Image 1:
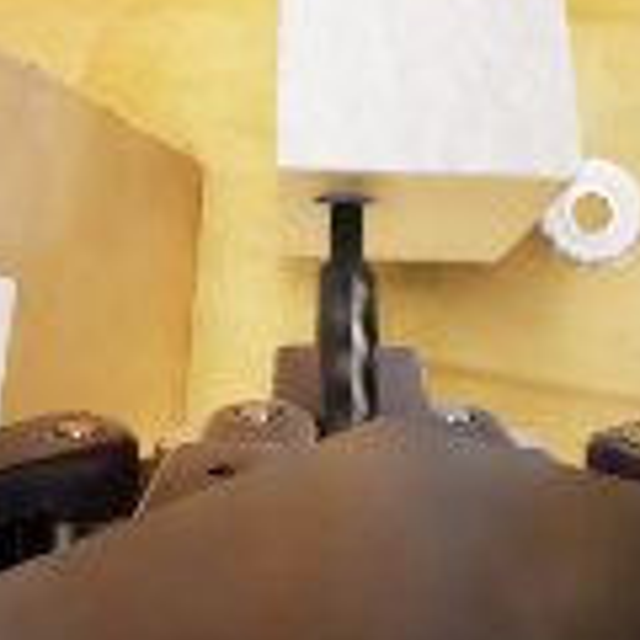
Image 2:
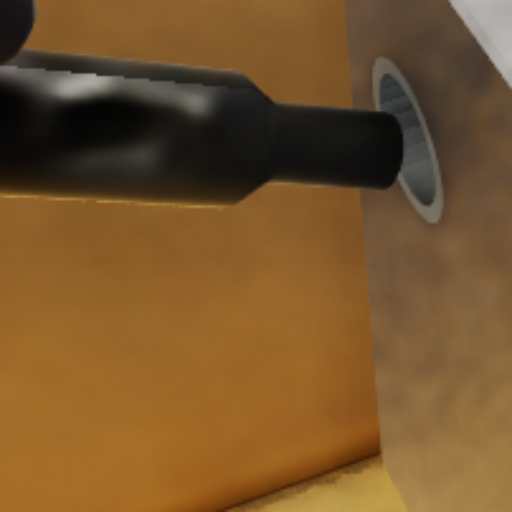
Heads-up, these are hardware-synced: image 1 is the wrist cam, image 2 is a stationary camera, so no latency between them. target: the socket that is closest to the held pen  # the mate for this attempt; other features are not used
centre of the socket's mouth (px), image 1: (345, 200)
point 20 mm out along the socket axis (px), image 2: (155, 224)
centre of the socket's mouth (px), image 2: (406, 140)
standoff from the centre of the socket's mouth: 2.0 mm
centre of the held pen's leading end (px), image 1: (346, 212)
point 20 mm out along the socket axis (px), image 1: (347, 326)
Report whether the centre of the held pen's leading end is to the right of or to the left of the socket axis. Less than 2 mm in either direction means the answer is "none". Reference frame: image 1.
none
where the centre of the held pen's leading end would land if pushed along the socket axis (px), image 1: (345, 200)
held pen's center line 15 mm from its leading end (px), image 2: (203, 137)
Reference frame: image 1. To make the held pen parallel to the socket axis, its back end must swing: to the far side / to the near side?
far side
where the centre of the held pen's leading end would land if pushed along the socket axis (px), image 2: (406, 143)
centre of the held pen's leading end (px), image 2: (382, 151)
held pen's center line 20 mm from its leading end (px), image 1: (346, 317)
